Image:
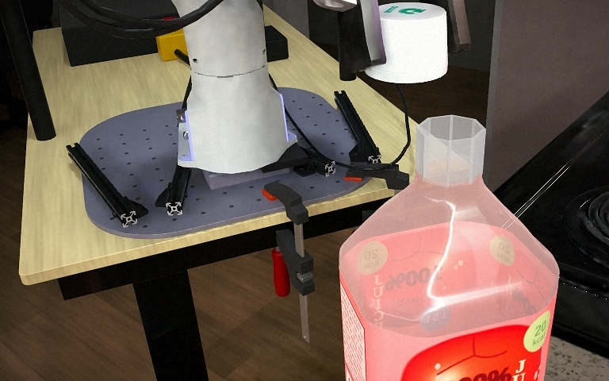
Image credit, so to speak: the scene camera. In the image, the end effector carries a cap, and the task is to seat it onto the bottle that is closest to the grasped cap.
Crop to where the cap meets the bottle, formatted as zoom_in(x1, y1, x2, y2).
zoom_in(300, 0, 530, 230)
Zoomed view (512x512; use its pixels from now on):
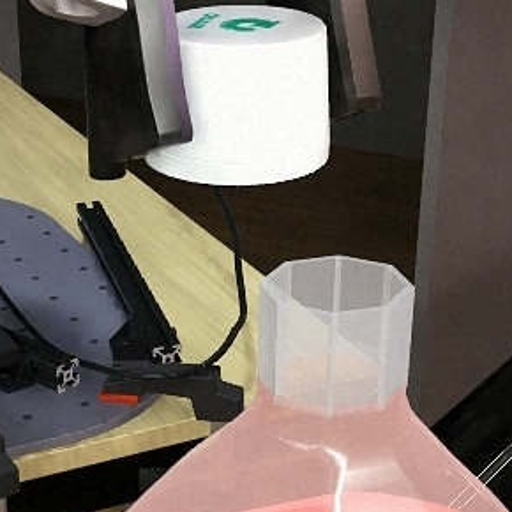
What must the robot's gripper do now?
Shift the cap 18.5 mm to the right and 5.7 mm toward the viewer. Then push it straight on.
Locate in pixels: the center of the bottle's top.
x=335, y=284
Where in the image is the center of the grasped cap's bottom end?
x=235, y=155
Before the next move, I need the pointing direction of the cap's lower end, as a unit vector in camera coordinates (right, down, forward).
[0.04, 0.87, 0.49]
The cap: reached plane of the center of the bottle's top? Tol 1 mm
No
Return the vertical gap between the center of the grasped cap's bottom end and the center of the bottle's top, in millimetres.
22.5
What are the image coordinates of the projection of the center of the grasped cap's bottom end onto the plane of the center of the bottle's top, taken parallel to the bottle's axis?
x=234, y=270
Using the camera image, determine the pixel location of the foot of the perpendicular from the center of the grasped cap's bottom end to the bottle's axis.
x=341, y=165
